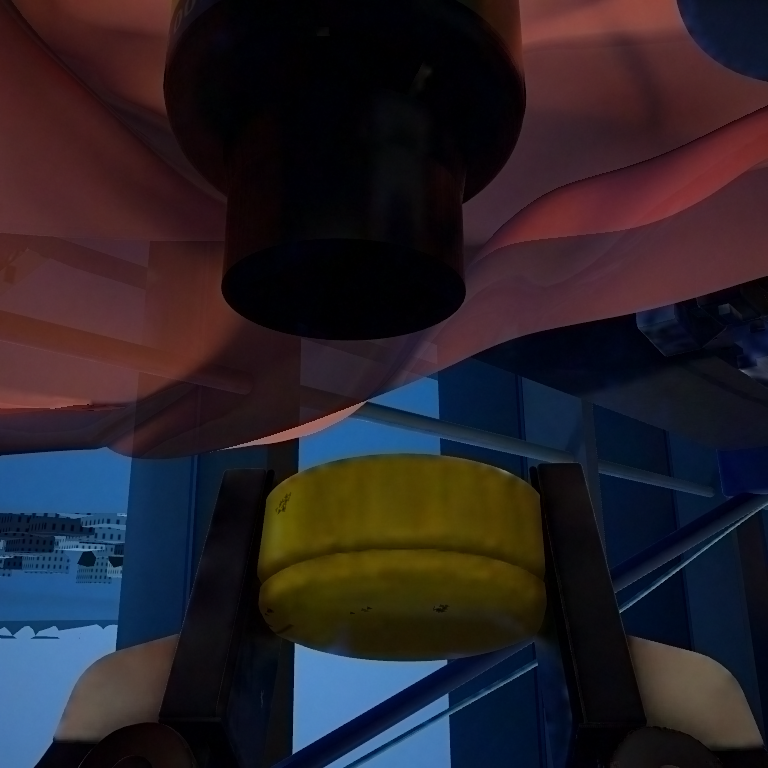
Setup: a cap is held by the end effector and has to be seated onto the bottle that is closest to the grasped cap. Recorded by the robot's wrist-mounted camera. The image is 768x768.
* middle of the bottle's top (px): (344,297)
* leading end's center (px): (403,519)
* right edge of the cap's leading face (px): (542,521)
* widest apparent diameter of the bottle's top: 245 px
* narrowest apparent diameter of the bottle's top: 102 px
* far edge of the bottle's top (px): (349,340)
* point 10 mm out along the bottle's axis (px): (343,370)
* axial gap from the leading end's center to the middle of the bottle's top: 27 mm
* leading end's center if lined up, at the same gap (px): (342,502)
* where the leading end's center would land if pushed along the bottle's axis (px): (401,345)

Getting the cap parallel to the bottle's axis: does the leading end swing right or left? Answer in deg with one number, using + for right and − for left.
-1

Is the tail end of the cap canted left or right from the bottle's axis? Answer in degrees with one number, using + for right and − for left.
-1

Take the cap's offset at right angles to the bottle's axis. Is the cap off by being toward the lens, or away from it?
Away from the lens, 18 mm.

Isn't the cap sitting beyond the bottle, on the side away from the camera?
Yes

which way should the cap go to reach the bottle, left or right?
left

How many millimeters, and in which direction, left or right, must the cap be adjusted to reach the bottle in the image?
8 mm, left

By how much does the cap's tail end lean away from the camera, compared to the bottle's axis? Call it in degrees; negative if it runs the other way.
-17
